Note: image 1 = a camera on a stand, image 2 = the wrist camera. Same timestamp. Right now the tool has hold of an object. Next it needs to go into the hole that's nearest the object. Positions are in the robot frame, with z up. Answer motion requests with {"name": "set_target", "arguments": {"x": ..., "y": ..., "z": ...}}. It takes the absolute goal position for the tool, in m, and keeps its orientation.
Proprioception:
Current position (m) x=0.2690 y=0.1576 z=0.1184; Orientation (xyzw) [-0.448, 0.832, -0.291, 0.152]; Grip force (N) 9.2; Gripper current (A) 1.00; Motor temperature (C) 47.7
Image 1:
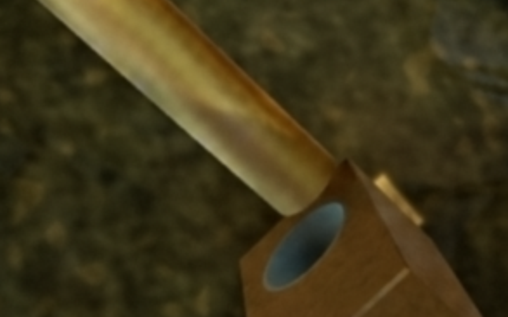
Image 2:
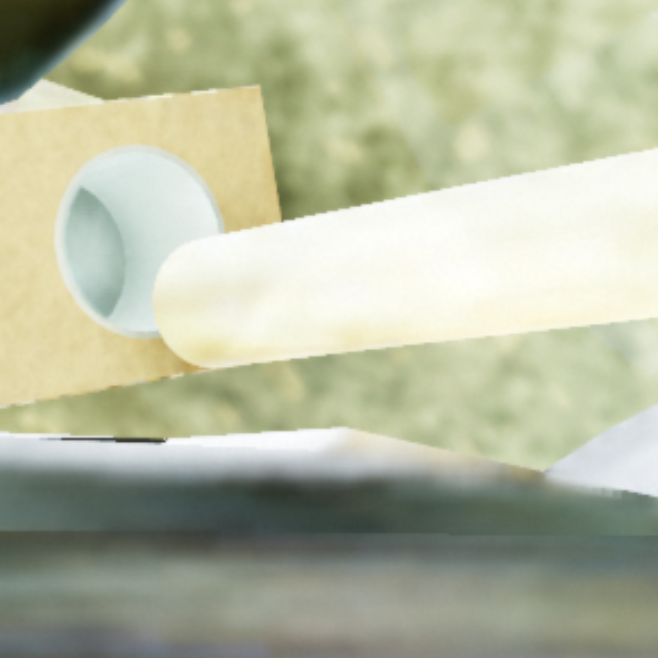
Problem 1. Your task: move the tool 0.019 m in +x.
{"name": "set_target", "arguments": {"x": 0.2880, "y": 0.1576, "z": 0.1184}}
